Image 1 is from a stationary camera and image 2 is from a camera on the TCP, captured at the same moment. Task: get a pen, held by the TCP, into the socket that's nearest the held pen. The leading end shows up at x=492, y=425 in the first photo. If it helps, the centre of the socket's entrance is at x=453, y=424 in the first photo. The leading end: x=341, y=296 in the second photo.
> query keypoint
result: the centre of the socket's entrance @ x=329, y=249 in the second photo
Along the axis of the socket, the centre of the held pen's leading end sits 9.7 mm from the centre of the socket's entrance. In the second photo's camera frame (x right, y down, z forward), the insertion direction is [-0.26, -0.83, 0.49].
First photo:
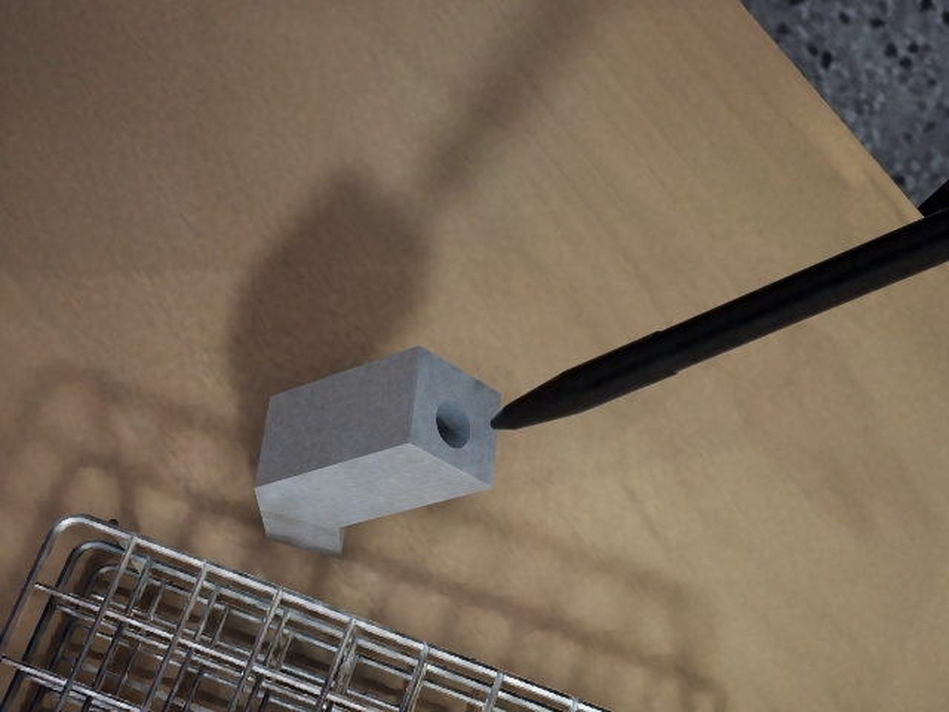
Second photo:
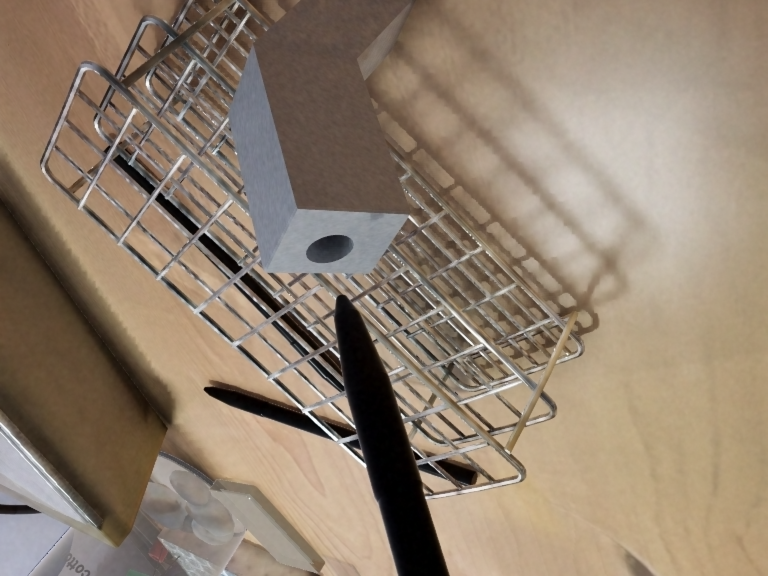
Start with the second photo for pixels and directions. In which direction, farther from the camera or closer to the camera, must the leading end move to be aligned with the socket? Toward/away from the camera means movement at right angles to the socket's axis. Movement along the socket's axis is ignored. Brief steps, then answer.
The second photo: leading end at x=341, y=296, socket at x=329, y=249
The first photo: leading end at x=492, y=425, socket at x=453, y=424
Let g be the gap along the axis, d the offset away from the second photo's camera, and s the offset to the right in the second photo
s ≈ -0.4 mm
In the second photo it looks 9.4 mm out along the axis: 0.84 g + 0.54 d = 9.4
In the first photo it looks 2.3 mm across the axis (down is positive): 1.0 d + 0.07 s = 2.3
Solving: g = 9.7 mm, d = 2.3 mm
So: closer
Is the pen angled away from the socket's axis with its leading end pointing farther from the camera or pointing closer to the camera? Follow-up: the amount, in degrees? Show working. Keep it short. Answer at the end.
If it were straight, the pen would be seen about 61° from end-on
It's seen about 56° from end-on
Its tail end leans 61 - 56 = 5° closer to the camera, so its leading end points farther from the camera
So: 5 degrees farther
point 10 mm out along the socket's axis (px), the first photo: x=492, y=412
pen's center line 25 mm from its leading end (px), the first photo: x=595, y=382
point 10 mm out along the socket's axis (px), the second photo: x=341, y=291
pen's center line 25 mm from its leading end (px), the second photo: x=373, y=409
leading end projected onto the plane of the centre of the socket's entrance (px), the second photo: x=329, y=255
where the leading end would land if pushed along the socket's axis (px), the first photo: x=454, y=436
